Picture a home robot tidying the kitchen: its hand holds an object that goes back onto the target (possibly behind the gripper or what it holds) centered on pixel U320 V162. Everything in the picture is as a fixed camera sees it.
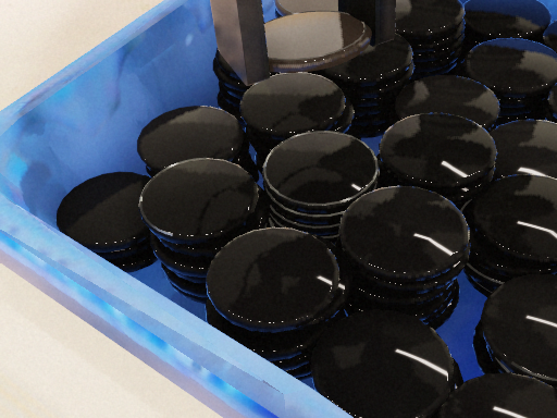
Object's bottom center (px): (306, 44)
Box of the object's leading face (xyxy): [242, 19, 371, 73]
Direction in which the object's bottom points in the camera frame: [0.14, 0.82, 0.56]
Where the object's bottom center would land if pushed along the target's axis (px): (312, 152)

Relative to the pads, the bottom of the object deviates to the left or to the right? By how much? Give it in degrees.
0.5° left

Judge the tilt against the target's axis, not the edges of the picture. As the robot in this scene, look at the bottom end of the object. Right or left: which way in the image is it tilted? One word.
right

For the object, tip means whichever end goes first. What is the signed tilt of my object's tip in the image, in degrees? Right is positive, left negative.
4.1°

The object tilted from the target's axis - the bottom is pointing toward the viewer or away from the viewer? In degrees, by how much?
9.0° toward

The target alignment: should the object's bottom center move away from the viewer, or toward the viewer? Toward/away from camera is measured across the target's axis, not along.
Toward

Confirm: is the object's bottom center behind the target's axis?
Yes
